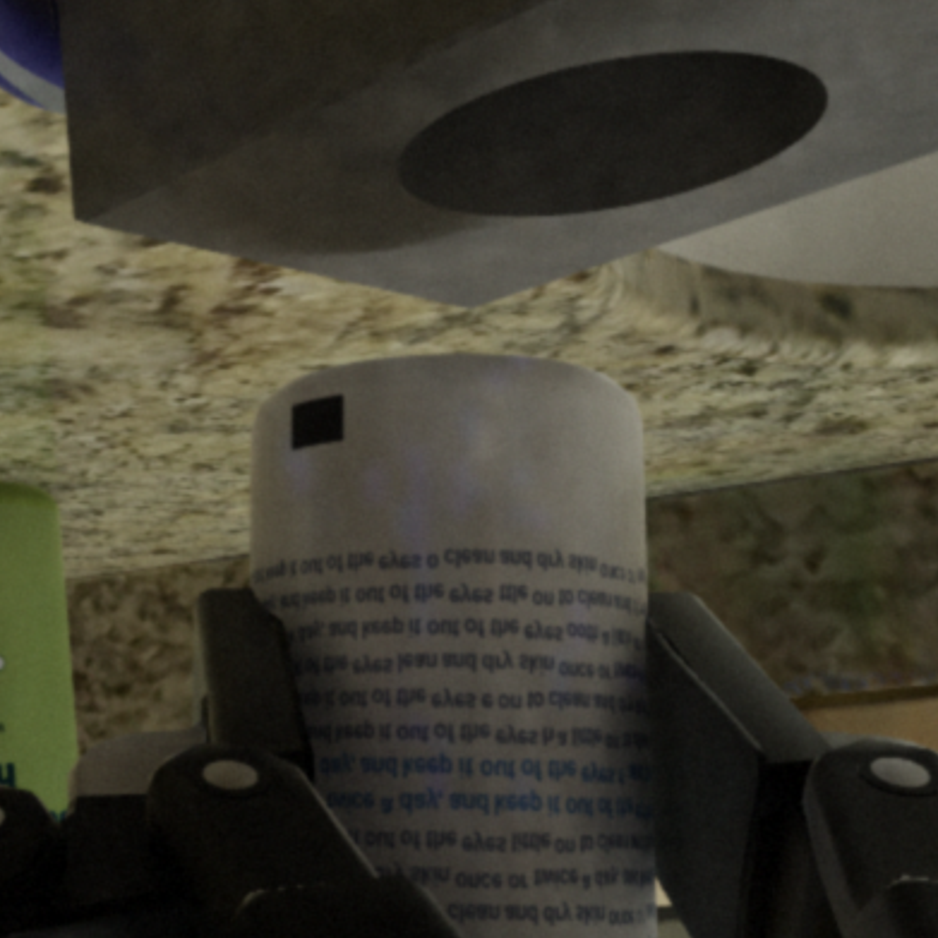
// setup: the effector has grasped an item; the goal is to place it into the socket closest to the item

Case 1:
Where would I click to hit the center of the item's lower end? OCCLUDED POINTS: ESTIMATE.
(442, 394)

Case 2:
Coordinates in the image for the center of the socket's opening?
(605, 143)

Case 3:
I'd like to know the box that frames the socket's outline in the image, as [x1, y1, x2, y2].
[398, 51, 826, 216]

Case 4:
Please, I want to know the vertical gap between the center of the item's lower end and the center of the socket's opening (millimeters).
19.1 mm

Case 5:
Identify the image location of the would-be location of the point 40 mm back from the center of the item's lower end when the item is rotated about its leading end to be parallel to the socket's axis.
(485, 804)

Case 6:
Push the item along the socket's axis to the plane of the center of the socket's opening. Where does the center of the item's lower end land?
(422, 208)

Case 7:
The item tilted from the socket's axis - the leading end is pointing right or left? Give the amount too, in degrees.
Right, 5 degrees

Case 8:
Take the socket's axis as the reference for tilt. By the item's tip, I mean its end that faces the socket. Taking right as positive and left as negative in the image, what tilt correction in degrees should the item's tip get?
-5°

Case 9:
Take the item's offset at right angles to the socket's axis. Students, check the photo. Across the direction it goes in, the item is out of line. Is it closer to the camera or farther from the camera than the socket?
Farther

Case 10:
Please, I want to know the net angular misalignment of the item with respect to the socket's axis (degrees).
5 degrees
